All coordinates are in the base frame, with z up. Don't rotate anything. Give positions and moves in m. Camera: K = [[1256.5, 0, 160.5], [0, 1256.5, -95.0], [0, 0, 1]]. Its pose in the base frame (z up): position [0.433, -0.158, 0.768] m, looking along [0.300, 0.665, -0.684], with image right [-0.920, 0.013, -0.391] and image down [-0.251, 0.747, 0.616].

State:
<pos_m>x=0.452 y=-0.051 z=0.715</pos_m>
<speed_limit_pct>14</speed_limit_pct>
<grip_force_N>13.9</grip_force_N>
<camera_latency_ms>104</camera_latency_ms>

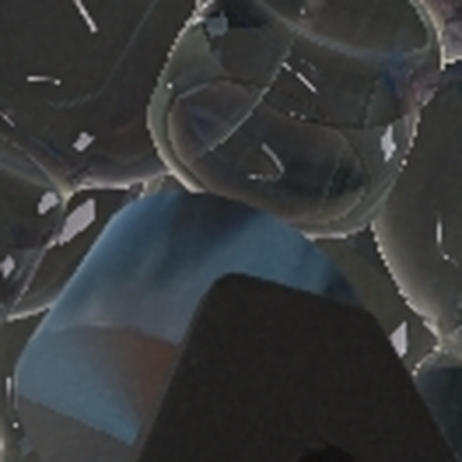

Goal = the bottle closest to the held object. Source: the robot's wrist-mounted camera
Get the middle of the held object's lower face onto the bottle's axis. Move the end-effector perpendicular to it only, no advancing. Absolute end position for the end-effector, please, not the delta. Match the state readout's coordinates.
x=0.453 y=-0.060 z=0.715
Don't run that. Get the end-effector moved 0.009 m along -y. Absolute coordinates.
x=0.452 y=-0.060 z=0.715
